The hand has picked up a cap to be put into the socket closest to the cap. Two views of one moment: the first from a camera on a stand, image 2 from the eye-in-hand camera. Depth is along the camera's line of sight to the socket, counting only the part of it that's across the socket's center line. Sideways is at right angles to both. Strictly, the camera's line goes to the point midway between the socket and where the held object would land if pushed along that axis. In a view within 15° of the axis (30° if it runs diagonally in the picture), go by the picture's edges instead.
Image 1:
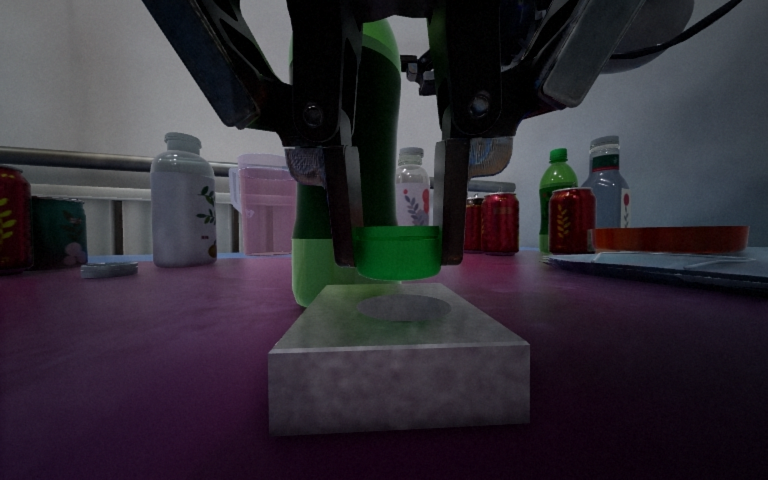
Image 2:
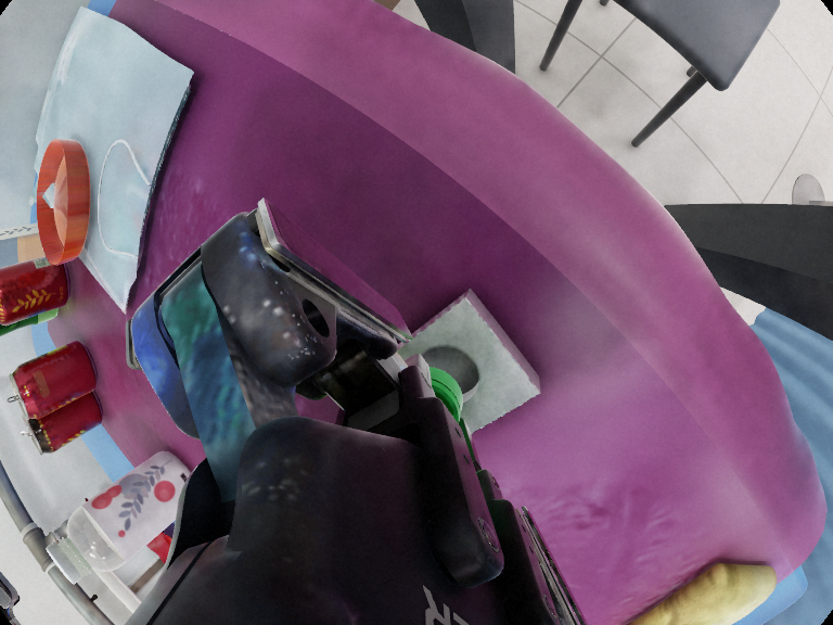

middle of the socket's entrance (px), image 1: (403, 305)
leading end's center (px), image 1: (398, 273)
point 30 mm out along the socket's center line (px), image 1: (402, 211)
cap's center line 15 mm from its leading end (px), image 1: (397, 230)
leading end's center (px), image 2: (429, 395)
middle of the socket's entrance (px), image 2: (445, 376)
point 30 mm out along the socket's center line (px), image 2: (429, 411)
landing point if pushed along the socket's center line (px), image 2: (434, 386)
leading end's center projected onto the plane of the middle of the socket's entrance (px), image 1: (398, 299)

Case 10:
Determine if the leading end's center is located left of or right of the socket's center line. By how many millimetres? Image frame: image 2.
left, 2.7 mm

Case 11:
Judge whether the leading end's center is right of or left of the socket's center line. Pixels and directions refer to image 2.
left

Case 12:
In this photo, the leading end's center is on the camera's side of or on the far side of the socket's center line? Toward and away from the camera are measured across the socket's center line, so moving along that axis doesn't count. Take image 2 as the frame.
far side

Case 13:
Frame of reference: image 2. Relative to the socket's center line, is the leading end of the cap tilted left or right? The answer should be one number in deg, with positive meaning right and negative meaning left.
-1
